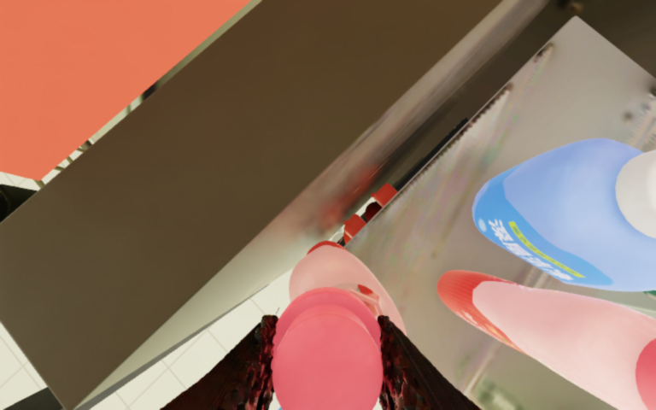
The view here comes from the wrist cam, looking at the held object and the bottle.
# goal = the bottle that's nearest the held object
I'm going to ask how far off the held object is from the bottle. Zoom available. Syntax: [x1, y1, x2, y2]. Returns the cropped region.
[210, 180, 440, 410]
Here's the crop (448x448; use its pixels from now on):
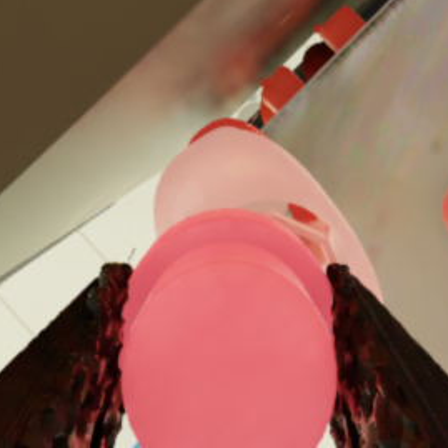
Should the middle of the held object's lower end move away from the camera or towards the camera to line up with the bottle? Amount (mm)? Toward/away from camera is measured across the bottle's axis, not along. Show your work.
Leading end at x=228, y=315, bottle at x=273, y=295
Gap along the axis ≈ 11.9 mm
Pushed straight on, it lands at x=229, y=293
Its miss has a component of 6.3 px towards the camera
Scale that way ≈ 5.32 px/mm
Offset = 6.3 / 5.32 = 1.2 mm
Answer: Away, 1.2 mm
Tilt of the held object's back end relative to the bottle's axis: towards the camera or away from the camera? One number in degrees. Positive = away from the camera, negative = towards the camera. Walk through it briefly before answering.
If it were straight, the held object would be seen about 19° from end-on
It's seen about 15° from end-on
Its back end leans 19 - 15 = 4° towards the camera, so its leading end points away from the camera
Answer: -4
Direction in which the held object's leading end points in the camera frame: [-0.01, 0.20, 0.98]
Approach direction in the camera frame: [0.01, 0.14, 0.99]
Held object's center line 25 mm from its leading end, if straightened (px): x=226, y=383
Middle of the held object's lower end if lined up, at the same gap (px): x=278, y=317
